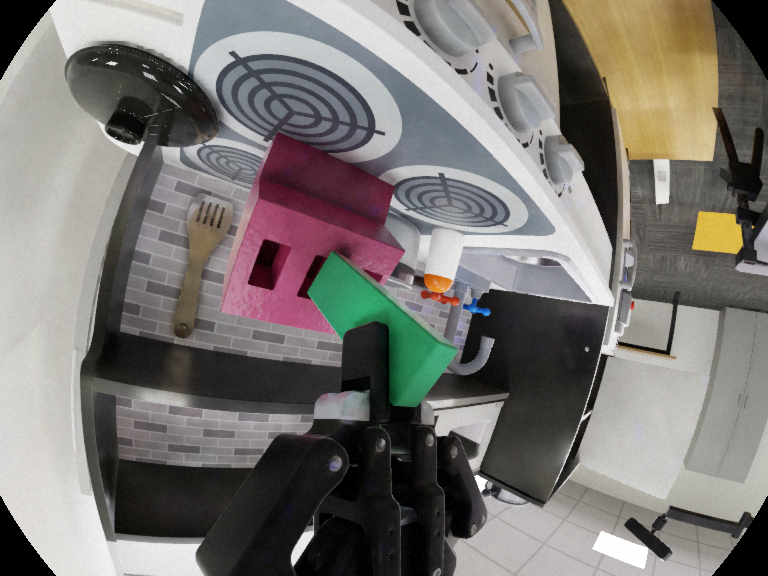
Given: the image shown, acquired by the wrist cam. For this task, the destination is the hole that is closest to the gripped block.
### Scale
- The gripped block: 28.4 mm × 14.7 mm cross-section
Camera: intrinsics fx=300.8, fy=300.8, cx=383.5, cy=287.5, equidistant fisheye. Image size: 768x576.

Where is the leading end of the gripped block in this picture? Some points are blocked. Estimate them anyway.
[328, 275]
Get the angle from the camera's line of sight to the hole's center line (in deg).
36 degrees
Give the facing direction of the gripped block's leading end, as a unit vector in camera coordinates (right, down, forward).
[-0.52, -0.43, 0.73]
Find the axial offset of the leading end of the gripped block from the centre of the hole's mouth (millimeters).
3.7 mm
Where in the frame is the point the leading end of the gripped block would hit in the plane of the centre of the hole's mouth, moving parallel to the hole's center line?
[327, 272]
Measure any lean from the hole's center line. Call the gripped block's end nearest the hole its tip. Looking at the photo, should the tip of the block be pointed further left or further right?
It should be pointed further right.
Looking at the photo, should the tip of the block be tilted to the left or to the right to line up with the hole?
To the right.
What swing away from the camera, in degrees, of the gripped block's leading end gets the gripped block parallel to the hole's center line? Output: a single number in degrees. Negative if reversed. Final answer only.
-5
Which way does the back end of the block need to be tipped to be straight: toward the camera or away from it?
The back end needs to be tipped away from the camera.
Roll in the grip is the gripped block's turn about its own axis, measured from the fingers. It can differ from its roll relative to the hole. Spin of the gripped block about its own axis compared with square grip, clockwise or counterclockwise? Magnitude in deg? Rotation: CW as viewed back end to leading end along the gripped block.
clockwise, 1 degree
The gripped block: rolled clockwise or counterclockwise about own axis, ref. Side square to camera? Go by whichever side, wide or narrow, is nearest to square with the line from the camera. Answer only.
counterclockwise
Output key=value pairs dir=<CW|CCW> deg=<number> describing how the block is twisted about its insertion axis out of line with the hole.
dir=CW deg=11
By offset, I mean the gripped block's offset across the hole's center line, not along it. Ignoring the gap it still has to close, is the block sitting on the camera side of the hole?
Yes
